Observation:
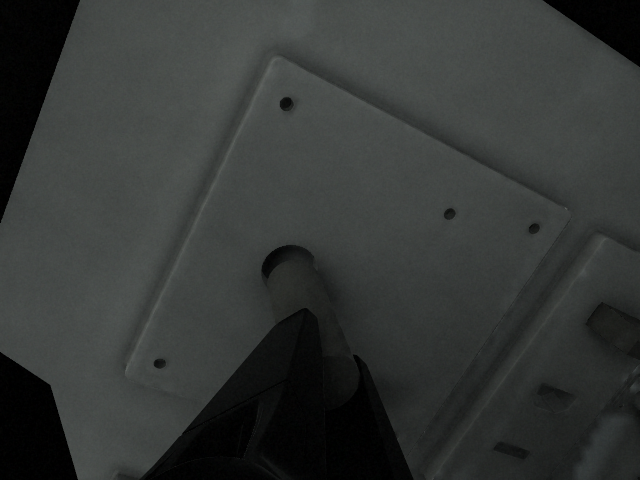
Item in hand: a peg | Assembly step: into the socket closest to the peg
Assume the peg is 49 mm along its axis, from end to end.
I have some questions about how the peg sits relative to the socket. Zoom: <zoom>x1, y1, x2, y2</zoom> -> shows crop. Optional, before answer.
<zoom>190, 200, 430, 440</zoom>
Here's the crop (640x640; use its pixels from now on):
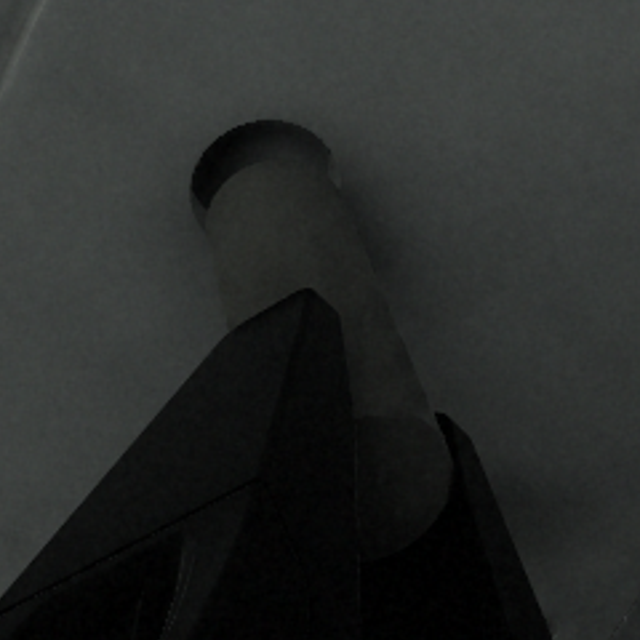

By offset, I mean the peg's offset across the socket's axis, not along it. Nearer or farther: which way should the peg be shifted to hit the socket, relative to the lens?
Nearer

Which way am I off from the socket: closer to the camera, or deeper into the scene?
Deeper into the scene.

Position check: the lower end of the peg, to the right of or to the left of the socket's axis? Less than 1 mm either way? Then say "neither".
neither

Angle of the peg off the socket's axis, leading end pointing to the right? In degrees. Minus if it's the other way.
-1

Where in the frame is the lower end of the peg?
(275, 221)

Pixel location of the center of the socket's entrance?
(266, 189)

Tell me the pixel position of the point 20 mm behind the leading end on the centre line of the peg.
(305, 312)

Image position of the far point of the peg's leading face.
(292, 279)

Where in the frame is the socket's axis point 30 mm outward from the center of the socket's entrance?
(304, 327)

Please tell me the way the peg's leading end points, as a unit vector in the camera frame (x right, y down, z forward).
[-0.19, -0.39, 0.90]

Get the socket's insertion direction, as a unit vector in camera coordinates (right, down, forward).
[-0.17, -0.40, 0.90]

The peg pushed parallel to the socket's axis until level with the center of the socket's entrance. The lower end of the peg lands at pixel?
(271, 205)

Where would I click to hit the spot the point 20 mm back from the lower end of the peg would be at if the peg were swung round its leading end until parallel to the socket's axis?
(301, 312)
